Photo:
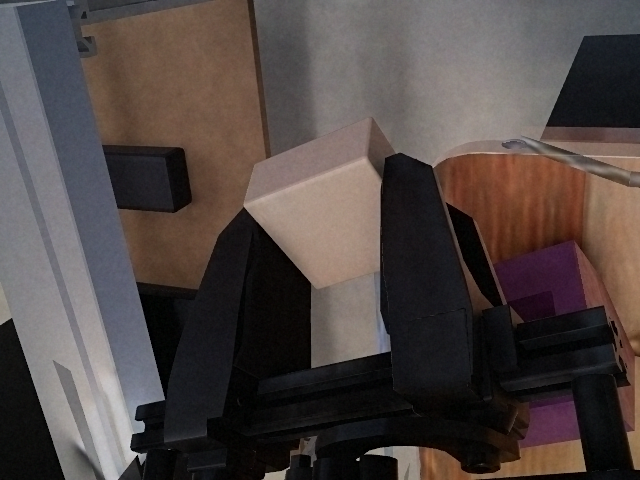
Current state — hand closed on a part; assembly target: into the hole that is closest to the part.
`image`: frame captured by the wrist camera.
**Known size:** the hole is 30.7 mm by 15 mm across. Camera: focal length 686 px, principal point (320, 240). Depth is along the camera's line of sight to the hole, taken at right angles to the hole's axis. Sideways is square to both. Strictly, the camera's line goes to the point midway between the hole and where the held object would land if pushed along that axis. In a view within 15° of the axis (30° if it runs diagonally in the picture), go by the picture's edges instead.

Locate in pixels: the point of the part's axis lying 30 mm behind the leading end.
(306, 163)

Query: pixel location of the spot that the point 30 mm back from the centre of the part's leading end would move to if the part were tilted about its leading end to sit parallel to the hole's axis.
(296, 181)

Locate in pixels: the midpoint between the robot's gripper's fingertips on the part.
(340, 208)

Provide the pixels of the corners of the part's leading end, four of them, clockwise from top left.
(324, 247), (434, 211), (434, 257), (316, 291)

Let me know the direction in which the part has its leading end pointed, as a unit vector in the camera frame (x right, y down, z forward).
[0.52, 0.62, 0.58]

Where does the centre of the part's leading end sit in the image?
(375, 252)

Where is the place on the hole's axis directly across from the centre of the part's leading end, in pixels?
(428, 267)

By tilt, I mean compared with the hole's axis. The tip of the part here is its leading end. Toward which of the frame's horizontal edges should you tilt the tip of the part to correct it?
Toward the top edge

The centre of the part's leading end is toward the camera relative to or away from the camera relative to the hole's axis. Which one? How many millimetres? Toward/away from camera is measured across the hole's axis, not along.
away, 15.3 mm

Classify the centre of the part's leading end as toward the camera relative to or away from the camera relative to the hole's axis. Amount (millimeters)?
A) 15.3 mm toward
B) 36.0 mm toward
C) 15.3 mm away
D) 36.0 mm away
C

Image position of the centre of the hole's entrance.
(495, 332)

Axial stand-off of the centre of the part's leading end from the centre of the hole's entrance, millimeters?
34.3 mm

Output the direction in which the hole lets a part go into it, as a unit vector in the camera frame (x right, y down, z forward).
[0.58, 0.49, 0.65]

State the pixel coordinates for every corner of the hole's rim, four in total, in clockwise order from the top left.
(438, 320), (551, 289), (560, 346), (441, 373)

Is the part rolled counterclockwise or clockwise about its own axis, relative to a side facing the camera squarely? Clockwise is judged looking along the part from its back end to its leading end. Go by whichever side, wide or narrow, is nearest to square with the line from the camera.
clockwise

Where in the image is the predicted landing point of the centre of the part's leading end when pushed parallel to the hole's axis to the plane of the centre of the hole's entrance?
(444, 314)
